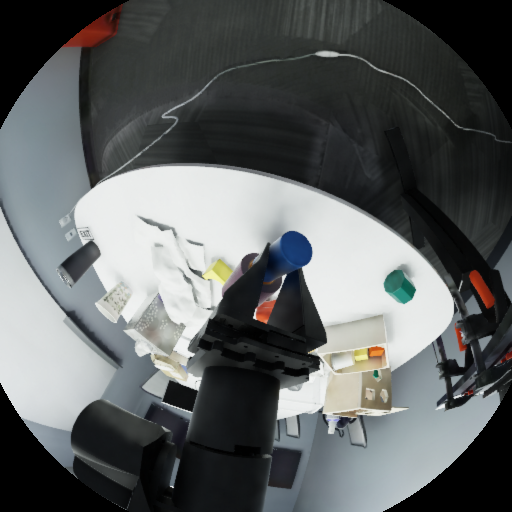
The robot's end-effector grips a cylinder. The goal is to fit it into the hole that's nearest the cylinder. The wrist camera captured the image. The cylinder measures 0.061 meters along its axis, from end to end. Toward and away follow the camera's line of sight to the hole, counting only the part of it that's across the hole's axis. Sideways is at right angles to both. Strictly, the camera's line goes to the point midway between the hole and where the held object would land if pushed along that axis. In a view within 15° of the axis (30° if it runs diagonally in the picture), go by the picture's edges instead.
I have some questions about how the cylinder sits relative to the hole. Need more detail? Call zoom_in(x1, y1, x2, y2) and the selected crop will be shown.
zoom_in(200, 190, 330, 320)
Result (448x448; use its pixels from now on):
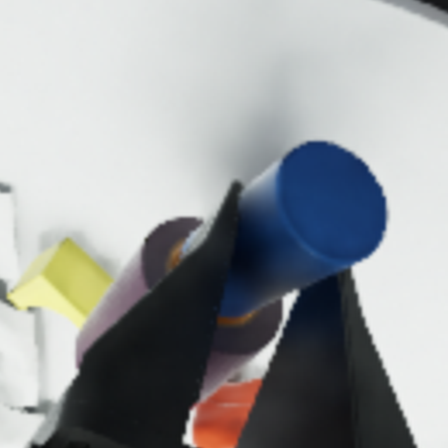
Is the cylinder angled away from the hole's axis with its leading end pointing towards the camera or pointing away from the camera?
away
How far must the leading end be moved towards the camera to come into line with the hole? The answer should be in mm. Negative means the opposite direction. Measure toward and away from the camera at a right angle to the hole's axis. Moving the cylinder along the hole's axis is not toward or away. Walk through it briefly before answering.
Leading end at (225, 270), hole at (216, 281)
Gap along the axis ≈ 8.3 mm
Pushed straight in, it lands at (212, 285)
Its miss has a component of 5.8 px towards the camera
Scale that way ≈ 2.21 px/mm
Offset = 5.8 / 2.21 = 2.6 mm
So: -2.6
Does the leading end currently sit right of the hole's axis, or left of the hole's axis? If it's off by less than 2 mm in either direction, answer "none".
none
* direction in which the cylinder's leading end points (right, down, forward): [-0.37, 0.31, 0.88]
